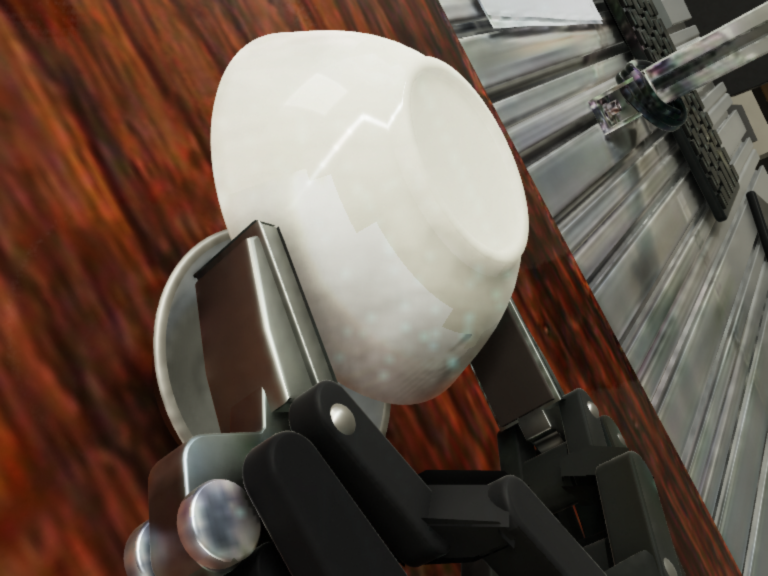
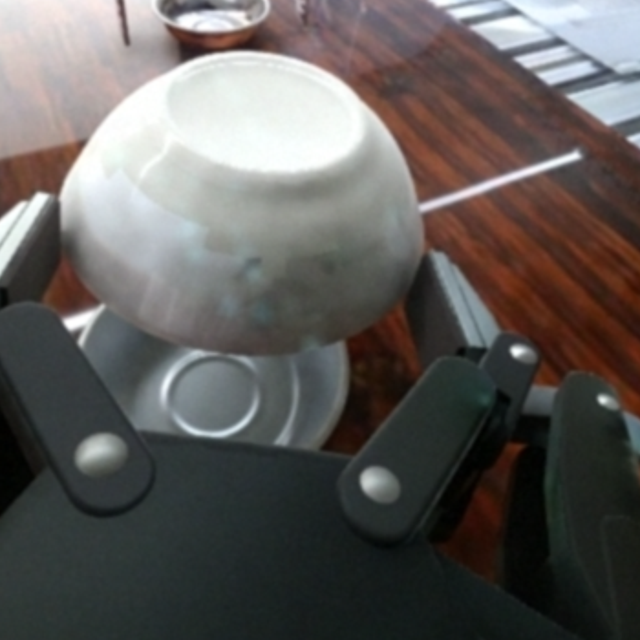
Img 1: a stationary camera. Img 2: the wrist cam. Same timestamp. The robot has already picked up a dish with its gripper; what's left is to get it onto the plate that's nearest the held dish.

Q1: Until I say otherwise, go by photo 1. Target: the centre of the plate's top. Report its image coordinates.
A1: (290,360)
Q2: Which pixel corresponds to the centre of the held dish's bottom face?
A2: (367,212)
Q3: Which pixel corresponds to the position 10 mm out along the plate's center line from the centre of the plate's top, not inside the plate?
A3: (315,350)
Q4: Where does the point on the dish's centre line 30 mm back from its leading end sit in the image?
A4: (463,162)
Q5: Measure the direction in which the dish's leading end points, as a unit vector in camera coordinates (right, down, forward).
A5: [-0.76, 0.33, 0.55]
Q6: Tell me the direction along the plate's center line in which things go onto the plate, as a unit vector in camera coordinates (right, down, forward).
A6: [-0.71, 0.32, 0.63]
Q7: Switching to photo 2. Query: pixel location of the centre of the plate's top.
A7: (212,356)
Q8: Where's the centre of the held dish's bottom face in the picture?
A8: (249,204)
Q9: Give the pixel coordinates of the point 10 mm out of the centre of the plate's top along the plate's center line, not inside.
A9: (211,335)
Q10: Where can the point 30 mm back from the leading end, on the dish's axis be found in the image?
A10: (263,114)
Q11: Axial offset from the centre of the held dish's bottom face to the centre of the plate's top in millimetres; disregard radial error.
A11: 28.9 mm
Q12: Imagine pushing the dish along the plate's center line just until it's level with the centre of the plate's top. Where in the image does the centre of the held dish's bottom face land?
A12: (247,271)
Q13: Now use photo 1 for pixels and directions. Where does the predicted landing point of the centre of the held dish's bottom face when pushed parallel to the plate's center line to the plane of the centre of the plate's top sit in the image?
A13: (296,252)
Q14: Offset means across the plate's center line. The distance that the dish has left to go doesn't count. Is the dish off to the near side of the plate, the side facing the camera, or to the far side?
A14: far
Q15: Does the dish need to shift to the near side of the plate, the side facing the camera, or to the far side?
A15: near
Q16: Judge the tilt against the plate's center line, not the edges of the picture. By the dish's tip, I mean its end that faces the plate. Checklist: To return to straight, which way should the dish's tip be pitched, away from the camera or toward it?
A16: The tip should be pitched 5° away from the camera.
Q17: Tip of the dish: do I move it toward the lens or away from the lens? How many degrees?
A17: Away from the lens, 5°
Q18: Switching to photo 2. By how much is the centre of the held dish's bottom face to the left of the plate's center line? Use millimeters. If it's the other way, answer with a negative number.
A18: -10.4
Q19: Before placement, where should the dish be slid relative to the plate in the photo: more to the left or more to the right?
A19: It should be slid more to the left.
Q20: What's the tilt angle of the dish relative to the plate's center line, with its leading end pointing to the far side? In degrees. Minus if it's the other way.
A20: 0
